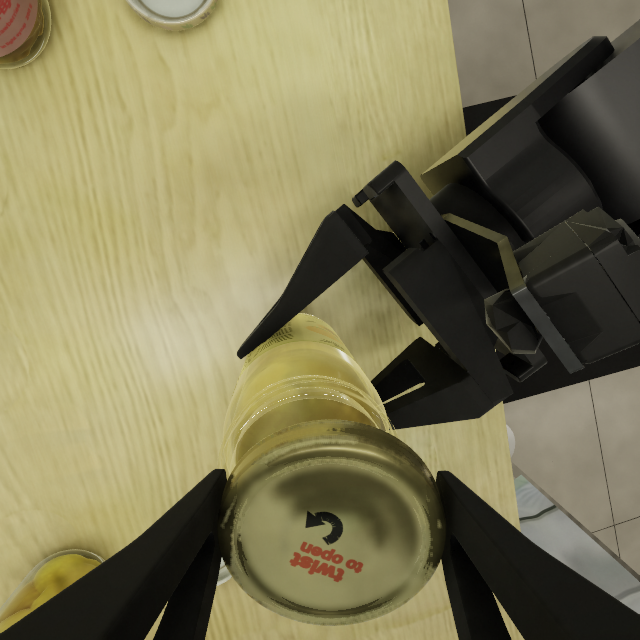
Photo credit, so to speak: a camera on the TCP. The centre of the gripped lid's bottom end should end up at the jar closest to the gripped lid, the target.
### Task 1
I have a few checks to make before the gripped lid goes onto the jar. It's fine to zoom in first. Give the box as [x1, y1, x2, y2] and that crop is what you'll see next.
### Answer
[130, 300, 470, 640]
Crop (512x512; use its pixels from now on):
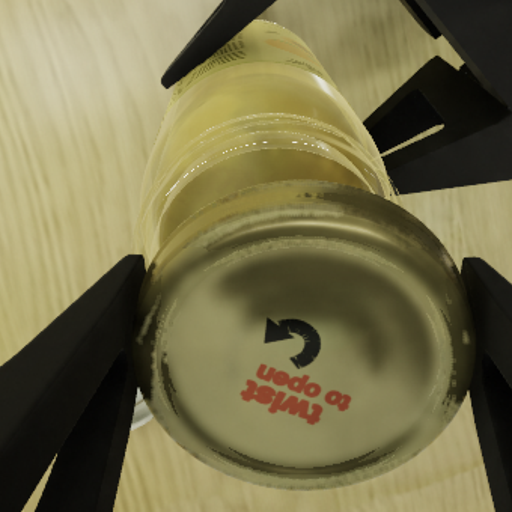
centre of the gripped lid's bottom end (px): (302,325)
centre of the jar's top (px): (275,270)
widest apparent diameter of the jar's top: 282 px
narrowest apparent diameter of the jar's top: 257 px
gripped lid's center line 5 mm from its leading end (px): (302,347)
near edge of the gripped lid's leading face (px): (277,178)
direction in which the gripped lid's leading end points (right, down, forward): [0.01, -0.26, 0.96]
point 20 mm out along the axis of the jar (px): (285,344)
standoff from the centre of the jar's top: 7 mm
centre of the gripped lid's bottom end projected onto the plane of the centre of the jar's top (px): (297,300)

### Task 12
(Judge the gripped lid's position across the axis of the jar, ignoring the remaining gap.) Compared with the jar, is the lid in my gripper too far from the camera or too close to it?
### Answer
It's too far from the camera.

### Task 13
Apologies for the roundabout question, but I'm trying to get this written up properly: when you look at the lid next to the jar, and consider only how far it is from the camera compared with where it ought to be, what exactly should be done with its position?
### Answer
Move it closer to the camera

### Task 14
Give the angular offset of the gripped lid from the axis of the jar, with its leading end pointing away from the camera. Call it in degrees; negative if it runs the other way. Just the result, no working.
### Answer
-6

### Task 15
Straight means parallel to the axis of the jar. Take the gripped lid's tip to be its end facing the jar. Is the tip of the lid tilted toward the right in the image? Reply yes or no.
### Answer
yes
